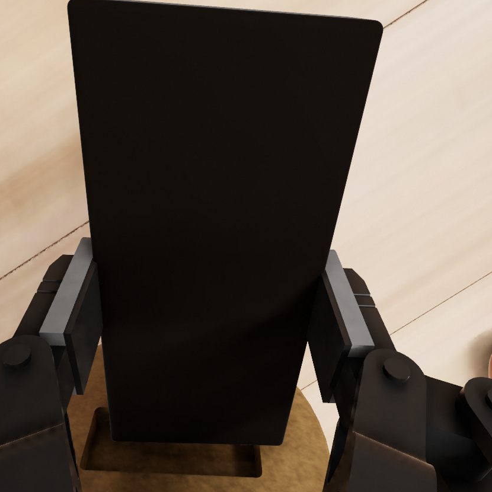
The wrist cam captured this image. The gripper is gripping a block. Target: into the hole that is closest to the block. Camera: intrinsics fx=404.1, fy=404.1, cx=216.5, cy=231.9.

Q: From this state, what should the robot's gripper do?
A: Move the block 8.0 mm to the left and 6.5 mm nearer to the camera. Then guide it straight in.

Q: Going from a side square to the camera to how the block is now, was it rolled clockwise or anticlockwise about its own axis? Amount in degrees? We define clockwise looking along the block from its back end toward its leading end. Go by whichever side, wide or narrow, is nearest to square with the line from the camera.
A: Anticlockwise, 2°
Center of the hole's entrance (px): [174, 440]
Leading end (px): [198, 418]
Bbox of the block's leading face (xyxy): [110, 391, 283, 448]
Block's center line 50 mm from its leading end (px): [205, 318]
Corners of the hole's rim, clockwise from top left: [95, 406], [256, 415], [262, 477], [78, 469]
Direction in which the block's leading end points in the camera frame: [-0.07, 0.86, 0.50]
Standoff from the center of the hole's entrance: 4.8 mm
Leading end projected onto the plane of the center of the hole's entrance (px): [197, 426]
